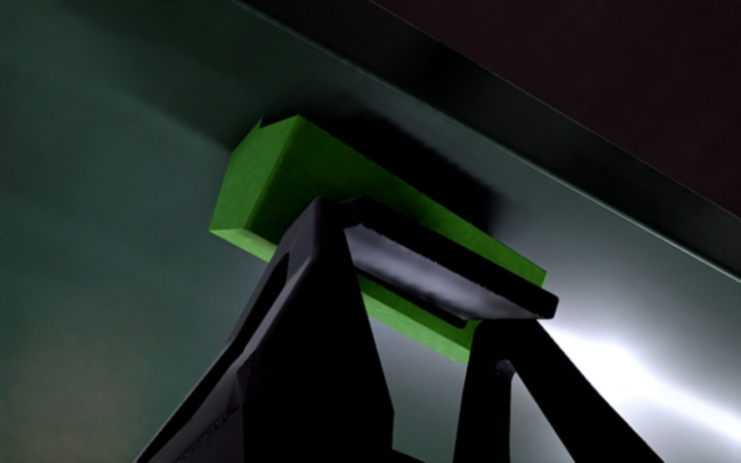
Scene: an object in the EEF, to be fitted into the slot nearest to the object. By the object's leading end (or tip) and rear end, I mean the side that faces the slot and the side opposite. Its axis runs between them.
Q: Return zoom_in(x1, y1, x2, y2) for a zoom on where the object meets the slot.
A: zoom_in(220, 93, 590, 463)
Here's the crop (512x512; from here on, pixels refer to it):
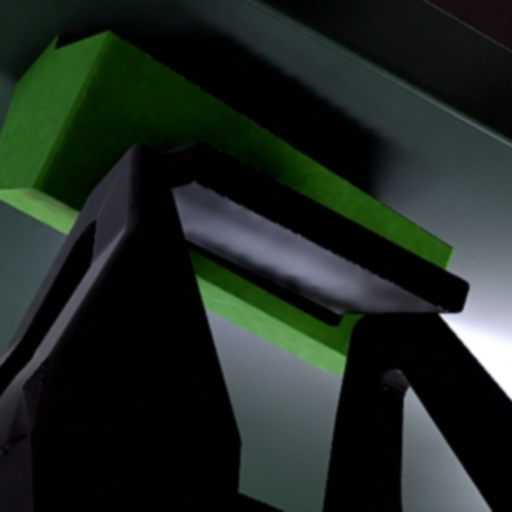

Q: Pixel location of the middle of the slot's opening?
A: (233, 245)

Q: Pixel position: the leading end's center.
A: (230, 245)

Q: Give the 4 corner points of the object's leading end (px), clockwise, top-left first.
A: (109, 167), (350, 287), (340, 316), (96, 197)

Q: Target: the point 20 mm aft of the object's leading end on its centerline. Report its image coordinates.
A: (291, 237)

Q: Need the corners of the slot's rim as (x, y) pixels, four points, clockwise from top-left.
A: (118, 150), (355, 287), (337, 330), (95, 196)

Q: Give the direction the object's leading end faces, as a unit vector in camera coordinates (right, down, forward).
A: [-0.46, 0.10, 0.88]

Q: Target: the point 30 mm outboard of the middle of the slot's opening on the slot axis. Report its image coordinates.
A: (332, 250)

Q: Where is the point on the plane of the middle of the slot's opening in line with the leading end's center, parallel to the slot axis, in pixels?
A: (222, 244)

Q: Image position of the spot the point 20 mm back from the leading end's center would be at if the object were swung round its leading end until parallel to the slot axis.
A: (293, 248)

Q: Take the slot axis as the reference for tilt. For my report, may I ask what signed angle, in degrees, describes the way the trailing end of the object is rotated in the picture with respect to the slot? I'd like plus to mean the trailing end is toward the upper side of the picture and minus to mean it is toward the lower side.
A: +5°

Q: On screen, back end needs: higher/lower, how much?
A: Lower, 5°

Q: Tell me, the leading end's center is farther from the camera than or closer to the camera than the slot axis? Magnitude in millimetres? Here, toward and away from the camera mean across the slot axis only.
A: 2.2 mm closer

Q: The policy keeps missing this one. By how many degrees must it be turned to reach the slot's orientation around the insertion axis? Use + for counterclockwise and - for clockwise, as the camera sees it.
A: -2°

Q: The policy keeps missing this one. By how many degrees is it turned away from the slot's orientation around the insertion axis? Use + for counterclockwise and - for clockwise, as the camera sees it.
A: 2°

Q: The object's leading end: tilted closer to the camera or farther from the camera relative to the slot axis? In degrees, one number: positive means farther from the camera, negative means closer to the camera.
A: 1

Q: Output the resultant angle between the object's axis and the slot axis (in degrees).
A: 5
